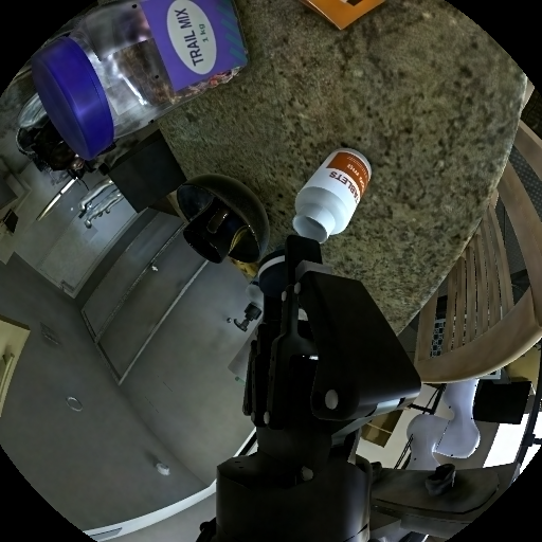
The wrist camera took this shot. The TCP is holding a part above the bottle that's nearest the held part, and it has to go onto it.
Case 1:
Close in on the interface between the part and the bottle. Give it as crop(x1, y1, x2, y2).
crop(220, 160, 380, 320)
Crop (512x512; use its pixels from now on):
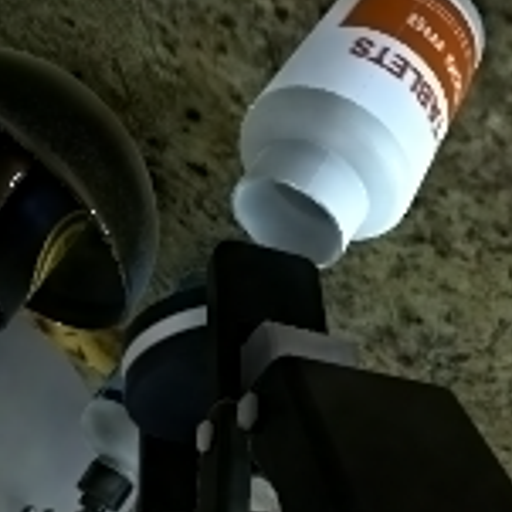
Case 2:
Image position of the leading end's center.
(211, 342)
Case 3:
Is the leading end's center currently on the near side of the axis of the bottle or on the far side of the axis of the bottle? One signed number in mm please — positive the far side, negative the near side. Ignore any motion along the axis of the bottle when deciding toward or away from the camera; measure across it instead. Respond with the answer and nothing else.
-7
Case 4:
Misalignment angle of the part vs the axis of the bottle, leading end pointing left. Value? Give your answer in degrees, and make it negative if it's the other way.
34
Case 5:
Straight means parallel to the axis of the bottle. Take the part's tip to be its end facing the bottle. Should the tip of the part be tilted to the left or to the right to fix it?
The tip should be tilted to the right.
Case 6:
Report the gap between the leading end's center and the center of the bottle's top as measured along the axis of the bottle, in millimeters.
42
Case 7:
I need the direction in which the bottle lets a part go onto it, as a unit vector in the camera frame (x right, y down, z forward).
[0.53, -0.77, 0.37]
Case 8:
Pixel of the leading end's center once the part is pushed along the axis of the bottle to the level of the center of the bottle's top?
(297, 211)
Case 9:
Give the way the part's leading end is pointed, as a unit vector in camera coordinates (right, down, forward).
[-0.10, -0.82, 0.57]
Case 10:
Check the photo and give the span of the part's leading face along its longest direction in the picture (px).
185
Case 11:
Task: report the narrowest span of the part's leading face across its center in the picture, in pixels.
108
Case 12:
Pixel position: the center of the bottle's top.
(286, 224)
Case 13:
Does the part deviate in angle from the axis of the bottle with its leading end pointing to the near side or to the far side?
Far side
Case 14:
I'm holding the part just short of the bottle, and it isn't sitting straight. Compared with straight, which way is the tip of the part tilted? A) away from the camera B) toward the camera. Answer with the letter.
A
